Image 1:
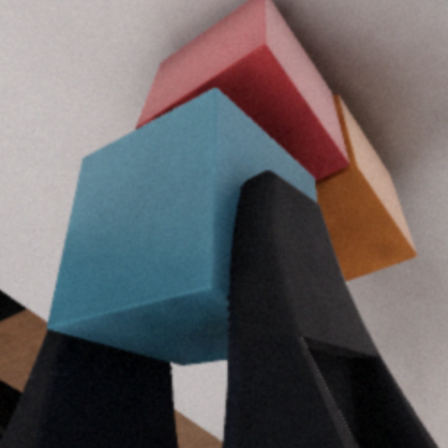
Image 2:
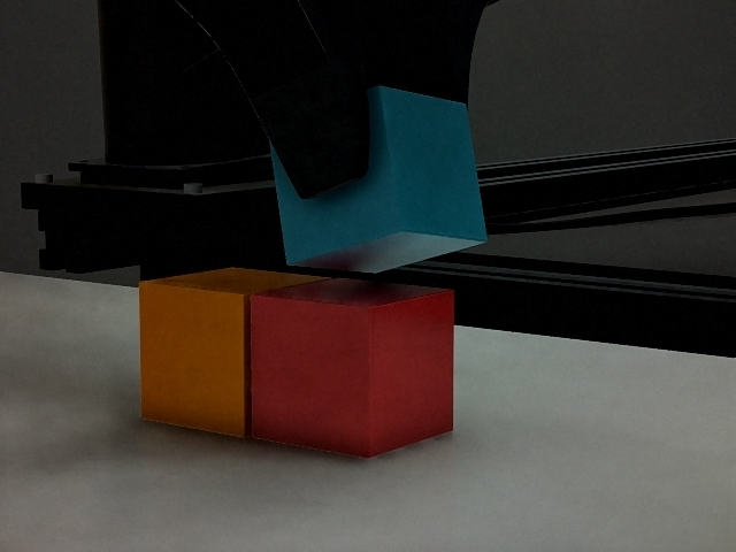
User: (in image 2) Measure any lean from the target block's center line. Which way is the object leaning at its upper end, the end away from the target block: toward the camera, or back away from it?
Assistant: Back away from it

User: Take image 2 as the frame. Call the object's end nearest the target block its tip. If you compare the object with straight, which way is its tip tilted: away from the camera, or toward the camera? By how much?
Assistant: Toward the camera, 18.1 degrees

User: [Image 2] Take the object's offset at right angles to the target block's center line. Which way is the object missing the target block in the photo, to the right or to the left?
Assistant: It's missing it to the right.

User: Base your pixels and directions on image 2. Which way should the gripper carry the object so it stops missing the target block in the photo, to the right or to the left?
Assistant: It should carry it to the left.

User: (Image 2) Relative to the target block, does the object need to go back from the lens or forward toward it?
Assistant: Forward toward the lens, 1.8 mm.

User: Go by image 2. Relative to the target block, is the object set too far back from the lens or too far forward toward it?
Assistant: Too far back from the lens, 1.8 mm.

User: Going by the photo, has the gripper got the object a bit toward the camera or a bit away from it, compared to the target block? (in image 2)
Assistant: A bit away from the camera, 1.8 mm.

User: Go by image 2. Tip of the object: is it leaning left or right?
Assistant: Right.

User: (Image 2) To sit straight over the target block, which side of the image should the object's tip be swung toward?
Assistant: Left
